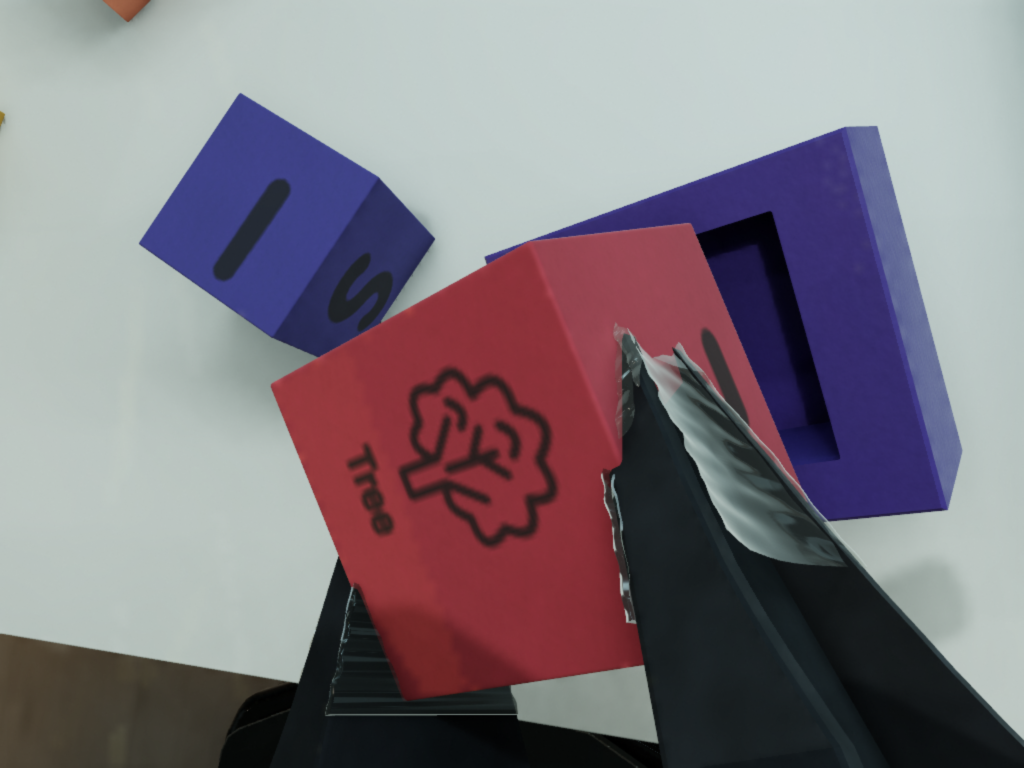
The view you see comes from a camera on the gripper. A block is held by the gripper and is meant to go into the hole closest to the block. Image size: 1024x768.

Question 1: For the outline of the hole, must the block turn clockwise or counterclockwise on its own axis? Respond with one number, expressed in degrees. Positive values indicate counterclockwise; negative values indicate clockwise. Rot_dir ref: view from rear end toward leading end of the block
-8
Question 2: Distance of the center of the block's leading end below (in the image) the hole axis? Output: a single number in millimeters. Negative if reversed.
0.5
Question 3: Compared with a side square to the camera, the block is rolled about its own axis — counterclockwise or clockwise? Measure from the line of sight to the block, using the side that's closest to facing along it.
Clockwise
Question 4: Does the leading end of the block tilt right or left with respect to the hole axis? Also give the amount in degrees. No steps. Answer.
Right, 1 deg
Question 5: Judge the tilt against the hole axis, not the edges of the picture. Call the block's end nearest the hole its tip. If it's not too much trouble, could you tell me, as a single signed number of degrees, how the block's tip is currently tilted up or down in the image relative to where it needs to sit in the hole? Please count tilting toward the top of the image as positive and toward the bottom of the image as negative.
-3°
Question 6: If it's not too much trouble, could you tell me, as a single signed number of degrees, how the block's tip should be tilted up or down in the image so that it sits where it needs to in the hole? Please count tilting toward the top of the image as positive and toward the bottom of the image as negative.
+3°
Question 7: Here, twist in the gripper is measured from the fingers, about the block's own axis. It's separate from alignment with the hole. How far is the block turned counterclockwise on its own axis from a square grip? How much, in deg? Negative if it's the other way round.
-6
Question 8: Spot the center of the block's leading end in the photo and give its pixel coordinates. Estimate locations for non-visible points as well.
[622, 412]
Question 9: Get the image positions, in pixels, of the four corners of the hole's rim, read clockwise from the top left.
[552, 280], [771, 210], [841, 459], [617, 490]
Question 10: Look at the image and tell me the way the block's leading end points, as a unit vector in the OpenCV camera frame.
[0.54, -0.20, 0.82]
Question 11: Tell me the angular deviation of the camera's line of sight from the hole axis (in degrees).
25 deg
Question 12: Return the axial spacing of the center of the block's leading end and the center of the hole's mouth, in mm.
33.9 mm
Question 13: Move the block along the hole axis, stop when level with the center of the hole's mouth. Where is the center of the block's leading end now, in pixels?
[689, 366]
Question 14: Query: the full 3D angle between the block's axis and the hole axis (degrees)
3 deg
